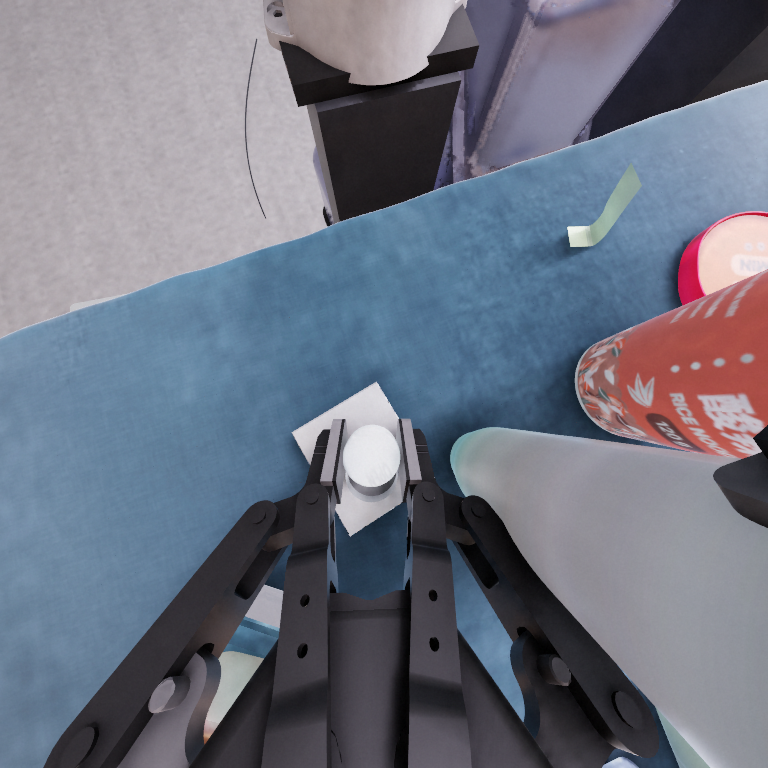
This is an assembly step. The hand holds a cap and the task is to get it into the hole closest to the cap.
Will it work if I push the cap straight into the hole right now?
No. Move the cap 17.7 mm down in the image. Then guide it straight in.
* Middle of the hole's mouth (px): (371, 475)
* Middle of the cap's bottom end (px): (371, 451)
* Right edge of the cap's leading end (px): (397, 450)
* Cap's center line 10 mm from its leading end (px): (371, 454)
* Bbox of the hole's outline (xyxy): [345, 448, 397, 502]
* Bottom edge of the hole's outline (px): (371, 502)
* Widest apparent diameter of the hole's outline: 54 px
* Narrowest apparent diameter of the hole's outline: 52 px
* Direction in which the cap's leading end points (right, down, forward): [-0.04, 0.10, 0.99]
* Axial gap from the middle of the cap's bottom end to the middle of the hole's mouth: 14.0 mm
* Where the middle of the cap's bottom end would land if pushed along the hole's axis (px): (372, 446)
